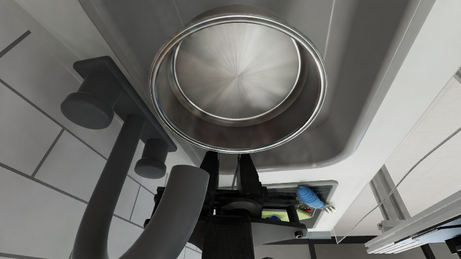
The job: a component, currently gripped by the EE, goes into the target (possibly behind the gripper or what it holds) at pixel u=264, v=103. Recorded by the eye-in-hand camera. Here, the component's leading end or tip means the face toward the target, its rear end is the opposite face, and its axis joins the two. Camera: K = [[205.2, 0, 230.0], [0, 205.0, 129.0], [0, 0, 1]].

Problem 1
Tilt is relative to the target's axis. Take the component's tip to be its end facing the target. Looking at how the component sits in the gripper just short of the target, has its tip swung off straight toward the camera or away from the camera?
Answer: Its tip has swung 3° away from the camera.

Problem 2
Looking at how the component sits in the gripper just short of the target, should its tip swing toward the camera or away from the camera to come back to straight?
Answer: Its tip should swing 3° toward the camera.

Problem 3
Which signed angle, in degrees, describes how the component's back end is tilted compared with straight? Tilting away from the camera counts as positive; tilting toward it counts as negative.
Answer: -3°

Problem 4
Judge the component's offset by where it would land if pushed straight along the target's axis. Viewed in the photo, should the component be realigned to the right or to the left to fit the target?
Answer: Right

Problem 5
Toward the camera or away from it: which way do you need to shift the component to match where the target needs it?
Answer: Away

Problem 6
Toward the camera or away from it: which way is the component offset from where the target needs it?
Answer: Toward

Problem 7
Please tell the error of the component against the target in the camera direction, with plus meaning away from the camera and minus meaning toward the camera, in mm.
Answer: -31 mm
